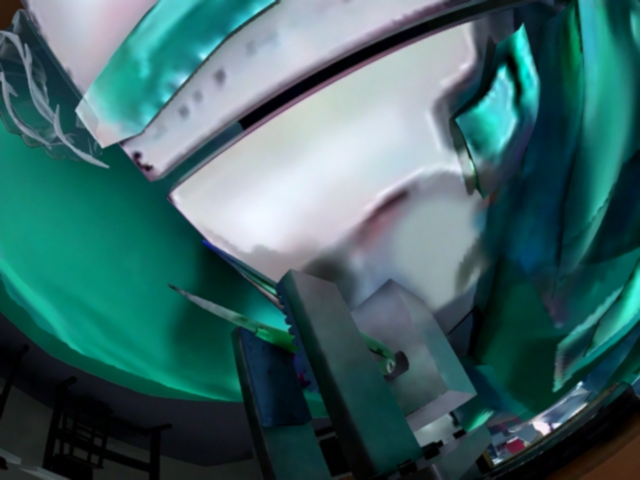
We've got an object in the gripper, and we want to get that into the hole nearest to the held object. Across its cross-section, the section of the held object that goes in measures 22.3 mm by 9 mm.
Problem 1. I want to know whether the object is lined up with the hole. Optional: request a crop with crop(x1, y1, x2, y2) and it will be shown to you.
crop(350, 310, 450, 410)
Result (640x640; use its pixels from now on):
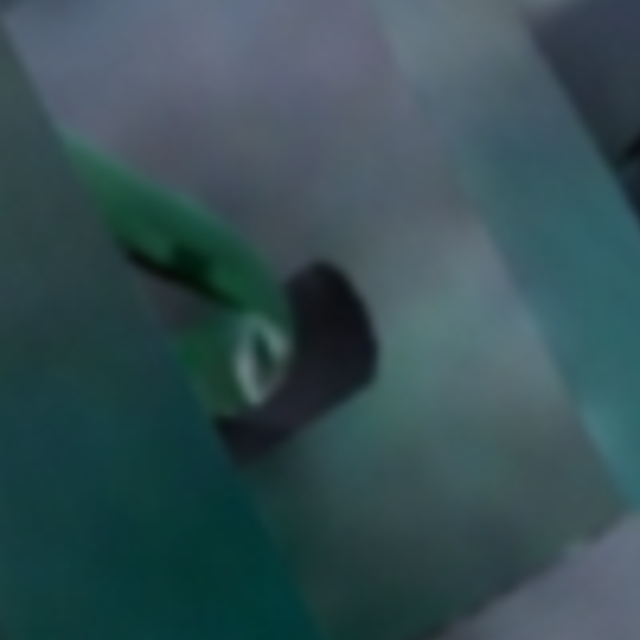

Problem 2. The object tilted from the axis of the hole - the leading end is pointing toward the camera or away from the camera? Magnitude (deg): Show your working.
Leading end at (250, 361)
10 mm back along its center line: (179, 331)
If it were straight, that would be at (180, 341)
The difference has a component of 4.4 px away from the camera
At about 9.72 px/mm, that's 4.4 / 9.72 = 0.5 mm
Its back end leans asin(0.5 / 10) = 3° that way, so its leading end points toward the camera
So: Toward, 3°

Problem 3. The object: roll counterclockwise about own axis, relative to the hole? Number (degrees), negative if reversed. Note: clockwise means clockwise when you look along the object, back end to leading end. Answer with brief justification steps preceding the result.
Across its leading end, its midline runs from (213, 386) to (288, 335)
Matched to the hole, that would run from (213, 386) to (288, 335)
So it's rolled about 0°
So: 0

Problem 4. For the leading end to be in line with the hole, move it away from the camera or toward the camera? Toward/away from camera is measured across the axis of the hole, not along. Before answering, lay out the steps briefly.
Leading end at (250, 361), hole at (247, 386)
Gap along the axis ≈ 3.1 mm
Pushed straight in, it lands at (271, 366)
Its miss has a component of 16.8 px toward the camera
Scale that way ≈ 9.41 px/mm
Offset = 16.8 / 9.41 = 1.8 mm
So: Away

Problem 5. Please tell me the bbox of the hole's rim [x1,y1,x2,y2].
[128, 263, 375, 506]

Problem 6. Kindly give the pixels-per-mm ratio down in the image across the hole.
11.5

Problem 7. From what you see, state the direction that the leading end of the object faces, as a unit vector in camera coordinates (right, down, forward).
[0.72, 0.52, 0.46]

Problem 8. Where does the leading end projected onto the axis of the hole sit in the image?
(226, 380)
